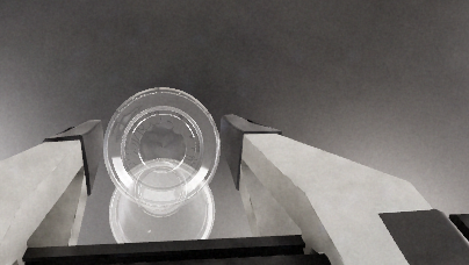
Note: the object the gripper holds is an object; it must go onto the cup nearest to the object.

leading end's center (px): (162, 146)
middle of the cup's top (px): (162, 213)
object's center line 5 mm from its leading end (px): (162, 147)
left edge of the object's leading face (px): (102, 147)
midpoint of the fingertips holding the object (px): (162, 139)
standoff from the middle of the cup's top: 4.5 mm
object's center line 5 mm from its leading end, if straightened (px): (162, 149)
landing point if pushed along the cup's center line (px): (162, 144)

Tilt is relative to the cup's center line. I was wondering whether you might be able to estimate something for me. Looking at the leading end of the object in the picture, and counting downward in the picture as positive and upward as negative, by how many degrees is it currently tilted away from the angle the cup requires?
+8°

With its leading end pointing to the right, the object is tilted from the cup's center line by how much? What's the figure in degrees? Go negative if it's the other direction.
1

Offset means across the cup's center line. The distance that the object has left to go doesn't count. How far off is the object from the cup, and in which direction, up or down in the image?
27.9 mm up

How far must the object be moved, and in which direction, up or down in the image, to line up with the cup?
27.9 mm down
